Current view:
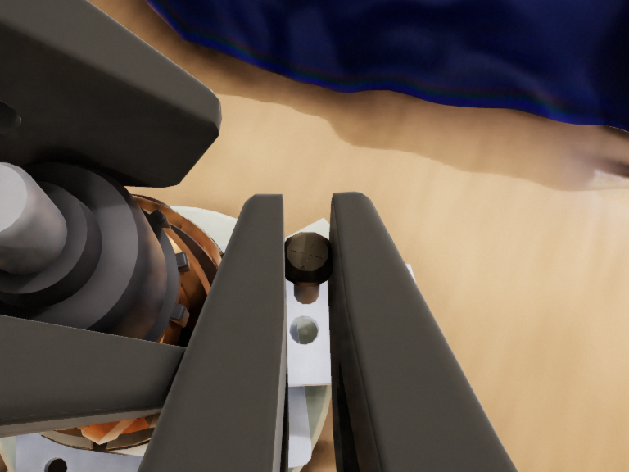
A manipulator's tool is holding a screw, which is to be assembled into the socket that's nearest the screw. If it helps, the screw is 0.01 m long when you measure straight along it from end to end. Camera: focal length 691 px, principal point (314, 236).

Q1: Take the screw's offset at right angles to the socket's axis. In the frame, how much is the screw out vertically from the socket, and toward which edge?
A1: 1.7 mm, toward the bottom edge

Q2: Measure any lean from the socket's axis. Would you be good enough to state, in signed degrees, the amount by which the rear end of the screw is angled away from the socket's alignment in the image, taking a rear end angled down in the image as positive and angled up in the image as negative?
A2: -9.2°

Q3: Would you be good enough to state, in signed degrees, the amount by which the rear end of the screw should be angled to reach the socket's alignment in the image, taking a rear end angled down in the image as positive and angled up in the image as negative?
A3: +9.2°
